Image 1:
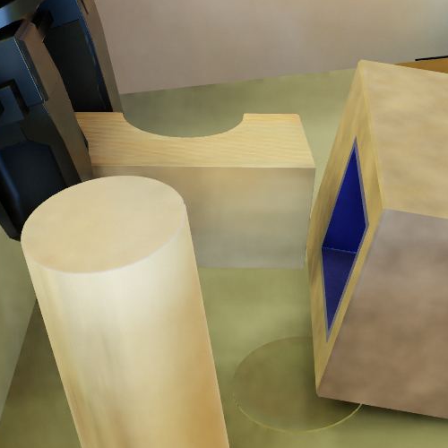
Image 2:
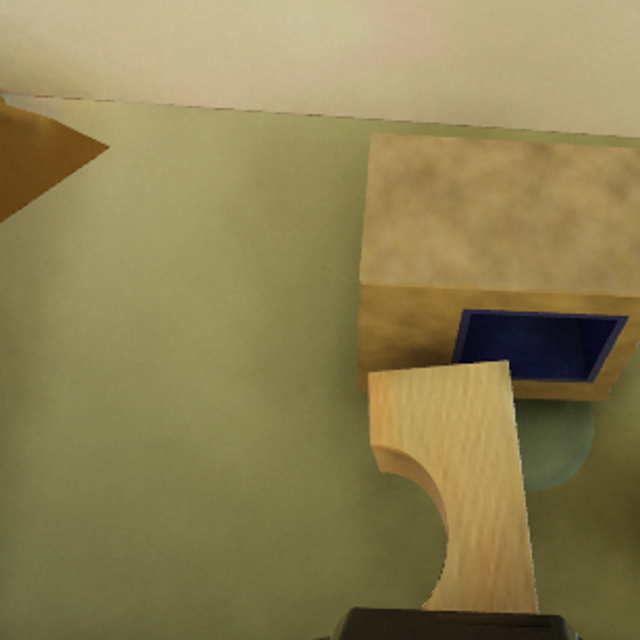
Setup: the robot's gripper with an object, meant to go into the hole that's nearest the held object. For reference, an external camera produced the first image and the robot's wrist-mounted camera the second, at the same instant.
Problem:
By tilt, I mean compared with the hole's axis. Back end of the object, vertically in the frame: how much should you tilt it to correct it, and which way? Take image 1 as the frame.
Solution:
9.0°, up
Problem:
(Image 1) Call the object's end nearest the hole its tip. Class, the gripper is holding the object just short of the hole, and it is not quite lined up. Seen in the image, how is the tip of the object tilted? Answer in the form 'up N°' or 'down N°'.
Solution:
up 9.0°
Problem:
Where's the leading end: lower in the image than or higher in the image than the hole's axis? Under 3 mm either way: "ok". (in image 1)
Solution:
Higher
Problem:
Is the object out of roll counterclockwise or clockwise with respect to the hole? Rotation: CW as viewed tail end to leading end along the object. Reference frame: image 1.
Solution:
Counterclockwise
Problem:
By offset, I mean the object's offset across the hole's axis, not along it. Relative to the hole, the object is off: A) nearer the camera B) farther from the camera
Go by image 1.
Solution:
B
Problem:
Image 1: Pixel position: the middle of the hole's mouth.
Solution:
(341,238)
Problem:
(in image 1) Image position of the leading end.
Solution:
(301,190)
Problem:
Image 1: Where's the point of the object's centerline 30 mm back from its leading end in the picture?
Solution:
(181,189)
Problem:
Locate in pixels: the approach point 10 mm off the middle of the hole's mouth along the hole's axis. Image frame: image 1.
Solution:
(299,231)
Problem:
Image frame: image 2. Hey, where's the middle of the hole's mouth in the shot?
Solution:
(532,348)
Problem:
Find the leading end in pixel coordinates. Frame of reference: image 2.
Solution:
(439,384)
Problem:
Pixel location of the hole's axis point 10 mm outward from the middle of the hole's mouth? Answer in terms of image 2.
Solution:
(536,392)
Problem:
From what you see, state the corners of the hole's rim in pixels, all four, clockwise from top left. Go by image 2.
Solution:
(471,313), (618,319), (586,379), (456,374)
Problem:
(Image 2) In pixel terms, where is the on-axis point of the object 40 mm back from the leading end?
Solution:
(455,596)
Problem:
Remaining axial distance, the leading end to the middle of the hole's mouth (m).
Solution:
0.008 m
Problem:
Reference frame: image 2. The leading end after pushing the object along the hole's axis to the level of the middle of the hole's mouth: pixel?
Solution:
(439,350)
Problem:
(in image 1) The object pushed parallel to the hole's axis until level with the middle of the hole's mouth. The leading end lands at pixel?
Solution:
(333,195)
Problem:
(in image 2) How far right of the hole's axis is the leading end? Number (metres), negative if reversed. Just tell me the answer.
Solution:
-0.021
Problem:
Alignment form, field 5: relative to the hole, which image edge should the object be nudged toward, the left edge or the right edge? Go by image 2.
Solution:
Right edge
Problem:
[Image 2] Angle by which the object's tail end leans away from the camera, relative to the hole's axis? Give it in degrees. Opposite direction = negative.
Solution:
7.8
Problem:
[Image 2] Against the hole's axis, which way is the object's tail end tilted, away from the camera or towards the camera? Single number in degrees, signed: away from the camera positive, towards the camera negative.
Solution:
7.8
